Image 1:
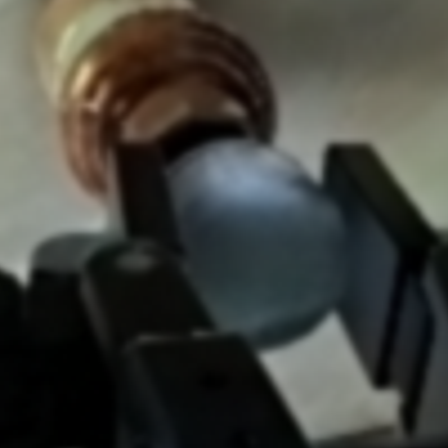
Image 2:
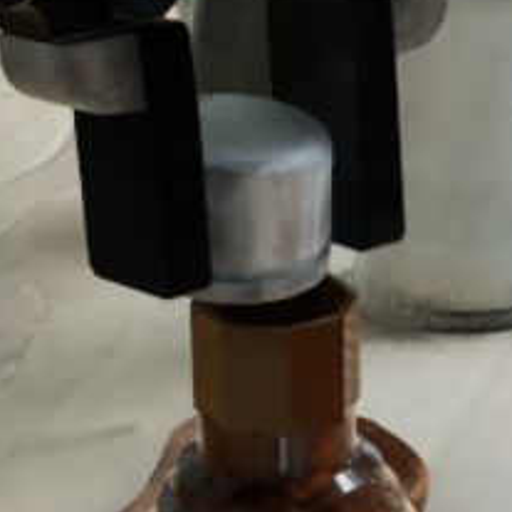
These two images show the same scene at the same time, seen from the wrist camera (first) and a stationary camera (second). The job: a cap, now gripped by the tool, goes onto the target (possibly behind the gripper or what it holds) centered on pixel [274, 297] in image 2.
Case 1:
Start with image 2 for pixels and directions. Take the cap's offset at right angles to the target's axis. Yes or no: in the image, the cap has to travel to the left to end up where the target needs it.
No
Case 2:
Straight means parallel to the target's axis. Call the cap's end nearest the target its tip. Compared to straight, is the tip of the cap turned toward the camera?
No
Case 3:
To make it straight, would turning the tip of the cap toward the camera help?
Yes
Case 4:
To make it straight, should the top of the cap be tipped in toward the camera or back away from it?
It should be tipped 4 degrees back away from the camera.
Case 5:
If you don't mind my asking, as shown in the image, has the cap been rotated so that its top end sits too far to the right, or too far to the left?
Its top end sits 5° too far to the right.
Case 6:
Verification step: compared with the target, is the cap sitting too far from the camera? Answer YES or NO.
YES
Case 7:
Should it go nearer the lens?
Yes
